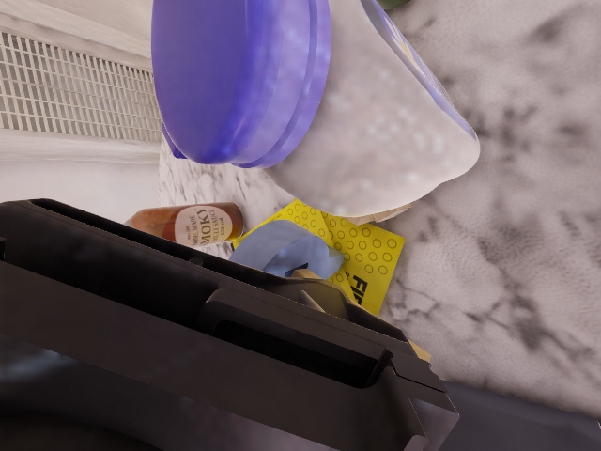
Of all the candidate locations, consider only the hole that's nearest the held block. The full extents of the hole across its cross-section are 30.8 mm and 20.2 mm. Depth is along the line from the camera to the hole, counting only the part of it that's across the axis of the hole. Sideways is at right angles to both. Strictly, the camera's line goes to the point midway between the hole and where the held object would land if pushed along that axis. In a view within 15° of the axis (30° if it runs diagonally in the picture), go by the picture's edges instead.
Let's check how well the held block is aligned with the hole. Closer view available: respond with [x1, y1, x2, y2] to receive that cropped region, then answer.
[250, 230, 350, 330]
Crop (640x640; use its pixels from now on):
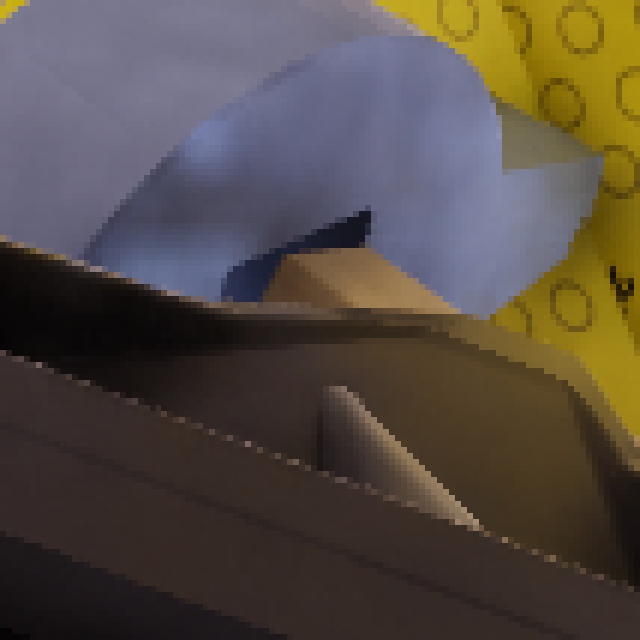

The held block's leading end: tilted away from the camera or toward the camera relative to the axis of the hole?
Toward

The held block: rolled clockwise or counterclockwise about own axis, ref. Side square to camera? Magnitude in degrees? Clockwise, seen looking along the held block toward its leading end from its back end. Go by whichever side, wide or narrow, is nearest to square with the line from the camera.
26° counterclockwise

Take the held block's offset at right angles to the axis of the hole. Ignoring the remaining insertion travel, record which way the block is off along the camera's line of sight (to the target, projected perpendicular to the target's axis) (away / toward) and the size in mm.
Toward, 5 mm

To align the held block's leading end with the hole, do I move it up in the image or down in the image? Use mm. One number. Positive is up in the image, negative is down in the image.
0

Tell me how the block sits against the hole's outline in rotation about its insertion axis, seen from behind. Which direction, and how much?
Clockwise, 19 degrees

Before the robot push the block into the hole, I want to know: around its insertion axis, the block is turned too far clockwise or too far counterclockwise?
Too far clockwise

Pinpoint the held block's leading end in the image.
(271, 363)

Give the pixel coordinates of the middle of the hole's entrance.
(275, 367)

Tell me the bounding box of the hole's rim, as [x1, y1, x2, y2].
[173, 206, 374, 530]

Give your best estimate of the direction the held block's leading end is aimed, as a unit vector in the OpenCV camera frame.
[-0.73, -0.43, 0.53]

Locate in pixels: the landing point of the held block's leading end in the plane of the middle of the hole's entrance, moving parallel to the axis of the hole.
(256, 351)

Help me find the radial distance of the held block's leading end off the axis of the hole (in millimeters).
5
